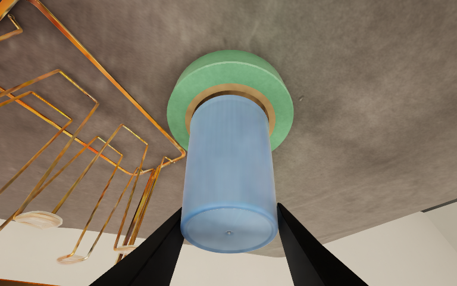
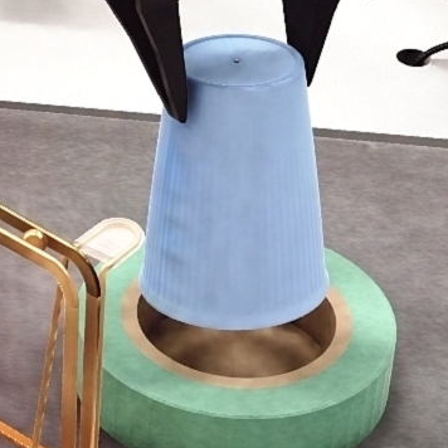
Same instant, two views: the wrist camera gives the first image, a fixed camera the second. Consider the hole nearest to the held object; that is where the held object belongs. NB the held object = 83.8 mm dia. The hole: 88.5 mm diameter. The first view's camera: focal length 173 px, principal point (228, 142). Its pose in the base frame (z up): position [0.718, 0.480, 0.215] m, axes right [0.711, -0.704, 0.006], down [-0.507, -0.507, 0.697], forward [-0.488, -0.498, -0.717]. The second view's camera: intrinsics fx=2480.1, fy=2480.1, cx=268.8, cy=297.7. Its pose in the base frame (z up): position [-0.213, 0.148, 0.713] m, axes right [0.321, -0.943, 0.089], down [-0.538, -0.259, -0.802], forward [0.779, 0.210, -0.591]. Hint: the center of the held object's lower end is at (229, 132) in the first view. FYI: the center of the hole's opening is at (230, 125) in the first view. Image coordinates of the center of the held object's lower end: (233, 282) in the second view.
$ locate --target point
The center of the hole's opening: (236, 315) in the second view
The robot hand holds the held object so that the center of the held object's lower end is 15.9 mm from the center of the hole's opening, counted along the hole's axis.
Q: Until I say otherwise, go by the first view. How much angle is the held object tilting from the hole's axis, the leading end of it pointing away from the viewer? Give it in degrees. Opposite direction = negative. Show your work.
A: If it were straight, the held object would be seen about 41° from end-on
It's seen about 33° from end-on
Its rear end leans 41 - 33 = 8° toward the viewer, so its leading end points away from the viewer
Answer: 8
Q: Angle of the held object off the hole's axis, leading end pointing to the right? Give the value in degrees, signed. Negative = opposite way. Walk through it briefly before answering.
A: Leading end at (229, 132)
50 mm back along its center line: (229, 165)
If it were straight, that would be at (230, 170)
The difference has a component of 0.6 px to the left
At about 1.17 px/mm, that's 0.6 / 1.17 = 0.5 mm
Its rear end leans asin(0.5 / 50) = 1° that way, so its leading end points to the right
Answer: 1
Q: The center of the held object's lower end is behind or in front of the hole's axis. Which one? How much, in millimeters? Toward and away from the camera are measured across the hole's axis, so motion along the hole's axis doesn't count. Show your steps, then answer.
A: The first view: leading end at (229, 132), hole at (230, 125)
The second view: leading end at (233, 282), hole at (236, 315)
Let g be the gap along the axis, d the offset away from the first view's camera, and s the offset to the right in the first view
s ≈ -0.9 mm
In the first view it looks 6.8 mm out along the axis: 0.62 g + 0.78 d = 6.8
In the second view it looks 14.6 mm out along the axis: 0.8 g - 0.52 d + 0.3 s = 14.6
Solving: g = 16.0 mm, d = -4.0 mm
Answer: In front, 4.0 mm
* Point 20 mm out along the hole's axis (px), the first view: (230, 137)
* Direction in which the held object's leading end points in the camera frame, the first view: [0.01, -0.60, 0.80]
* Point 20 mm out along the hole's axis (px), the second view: (240, 279)
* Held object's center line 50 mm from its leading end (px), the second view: (235, 180)
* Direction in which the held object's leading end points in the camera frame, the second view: [-0.02, 0.87, 0.50]
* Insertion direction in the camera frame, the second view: [-0.09, 0.80, 0.59]
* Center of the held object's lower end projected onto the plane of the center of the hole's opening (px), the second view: (230, 311)
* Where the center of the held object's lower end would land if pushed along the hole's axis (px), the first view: (229, 123)
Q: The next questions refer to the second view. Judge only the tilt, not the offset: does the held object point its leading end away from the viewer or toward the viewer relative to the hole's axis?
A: Toward
